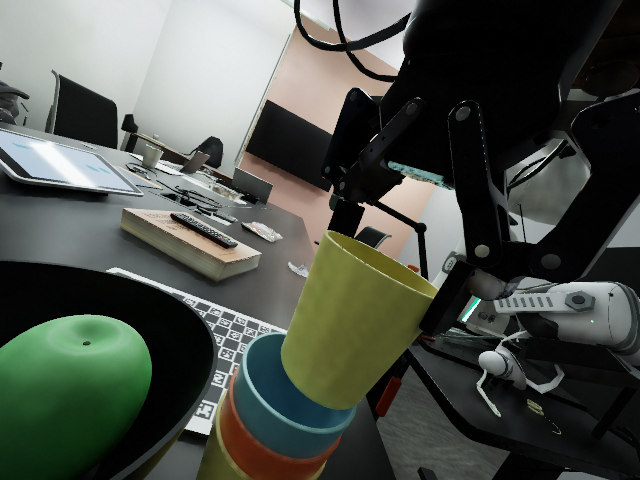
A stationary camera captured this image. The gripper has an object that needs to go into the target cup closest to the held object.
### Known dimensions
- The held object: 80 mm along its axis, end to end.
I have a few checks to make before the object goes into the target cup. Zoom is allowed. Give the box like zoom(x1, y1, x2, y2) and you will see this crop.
zoom(230, 200, 510, 480)
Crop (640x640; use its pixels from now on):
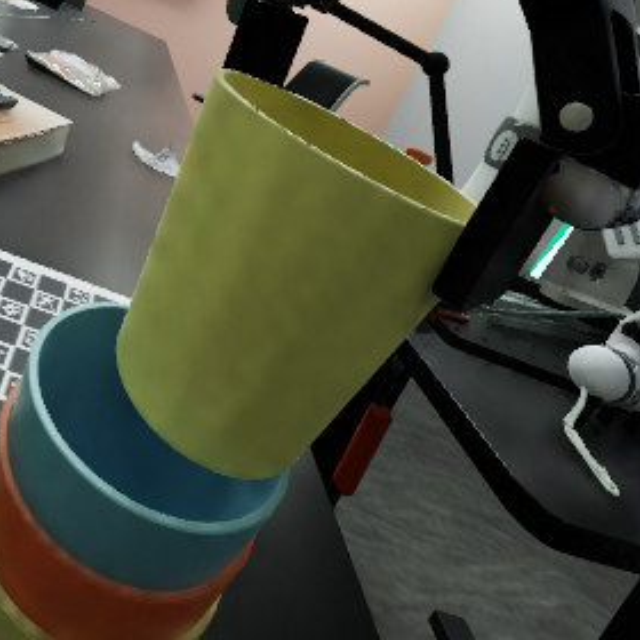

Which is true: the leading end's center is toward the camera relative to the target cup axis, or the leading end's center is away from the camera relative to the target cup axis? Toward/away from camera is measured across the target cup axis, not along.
away

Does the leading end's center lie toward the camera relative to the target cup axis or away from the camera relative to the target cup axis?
away

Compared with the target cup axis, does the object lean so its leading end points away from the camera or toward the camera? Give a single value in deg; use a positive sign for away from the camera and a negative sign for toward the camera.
2

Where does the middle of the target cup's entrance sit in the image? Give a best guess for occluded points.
(164, 393)

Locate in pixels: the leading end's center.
(207, 385)

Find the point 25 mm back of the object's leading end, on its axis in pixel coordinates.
(249, 313)

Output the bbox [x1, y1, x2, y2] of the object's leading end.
[113, 312, 298, 483]

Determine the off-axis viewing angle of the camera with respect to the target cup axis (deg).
56

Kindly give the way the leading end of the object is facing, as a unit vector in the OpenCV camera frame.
[-0.45, 0.87, 0.17]

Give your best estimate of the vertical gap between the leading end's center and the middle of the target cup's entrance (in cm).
0.66

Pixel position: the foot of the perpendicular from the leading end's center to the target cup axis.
(174, 373)

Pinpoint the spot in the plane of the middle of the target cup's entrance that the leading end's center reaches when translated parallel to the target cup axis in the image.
(197, 404)

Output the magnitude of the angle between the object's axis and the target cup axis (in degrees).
3
